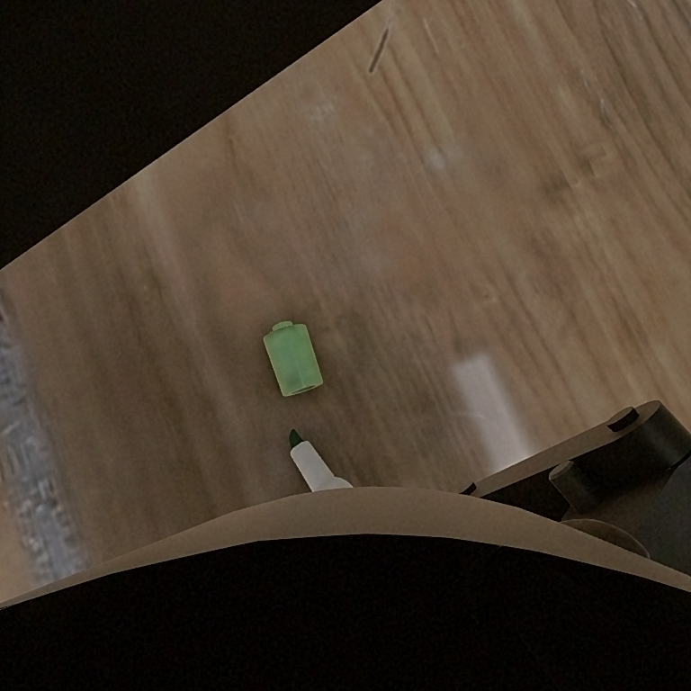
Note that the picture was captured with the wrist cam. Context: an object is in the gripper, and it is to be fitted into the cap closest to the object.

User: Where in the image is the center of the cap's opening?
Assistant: (303, 389)
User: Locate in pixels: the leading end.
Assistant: (290, 431)
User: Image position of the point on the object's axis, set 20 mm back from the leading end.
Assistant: (321, 476)
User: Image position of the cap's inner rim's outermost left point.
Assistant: (291, 393)
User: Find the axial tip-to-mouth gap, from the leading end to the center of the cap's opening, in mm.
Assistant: 13.0 mm
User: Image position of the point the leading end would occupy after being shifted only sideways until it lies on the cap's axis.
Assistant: (314, 422)
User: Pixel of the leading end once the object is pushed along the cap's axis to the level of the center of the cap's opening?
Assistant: (280, 397)
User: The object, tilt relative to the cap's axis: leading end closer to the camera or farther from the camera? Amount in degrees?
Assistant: farther, 16°
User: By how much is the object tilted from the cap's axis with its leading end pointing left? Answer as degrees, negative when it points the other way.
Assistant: +15
